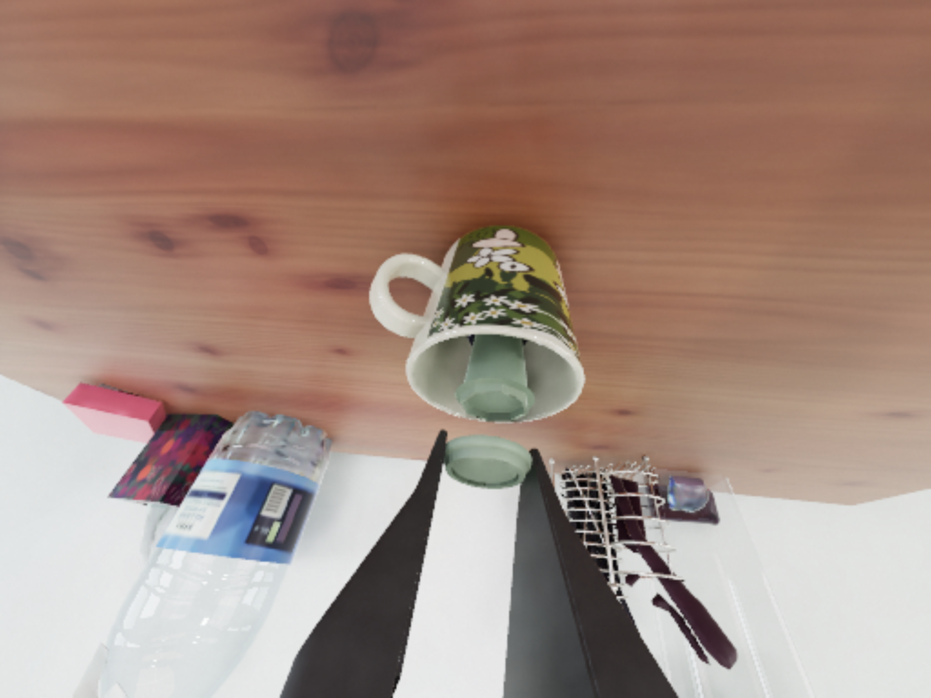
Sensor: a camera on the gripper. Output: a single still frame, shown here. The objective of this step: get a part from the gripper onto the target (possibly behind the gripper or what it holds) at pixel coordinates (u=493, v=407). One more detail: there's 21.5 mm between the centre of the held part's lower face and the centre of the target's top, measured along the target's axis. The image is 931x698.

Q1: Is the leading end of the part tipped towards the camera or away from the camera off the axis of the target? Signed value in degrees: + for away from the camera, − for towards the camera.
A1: +6

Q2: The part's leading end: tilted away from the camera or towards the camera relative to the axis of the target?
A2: Away

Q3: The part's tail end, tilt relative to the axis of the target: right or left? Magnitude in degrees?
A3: 0°

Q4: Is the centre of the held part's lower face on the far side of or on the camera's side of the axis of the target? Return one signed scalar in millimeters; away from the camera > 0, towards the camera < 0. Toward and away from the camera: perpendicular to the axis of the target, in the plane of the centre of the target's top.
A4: +0.7

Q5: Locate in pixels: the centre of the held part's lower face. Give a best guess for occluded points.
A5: (485, 456)

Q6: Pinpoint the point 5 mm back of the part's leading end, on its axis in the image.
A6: (485, 468)

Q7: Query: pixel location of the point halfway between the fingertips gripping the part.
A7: (488, 449)

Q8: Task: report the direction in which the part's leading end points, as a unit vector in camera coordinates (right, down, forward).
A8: [0.11, -0.73, 0.68]

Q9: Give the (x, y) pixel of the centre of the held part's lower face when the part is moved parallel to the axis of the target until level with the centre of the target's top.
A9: (489, 408)

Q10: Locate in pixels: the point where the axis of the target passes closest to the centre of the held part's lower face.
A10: (490, 456)

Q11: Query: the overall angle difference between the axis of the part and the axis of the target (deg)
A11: 6°
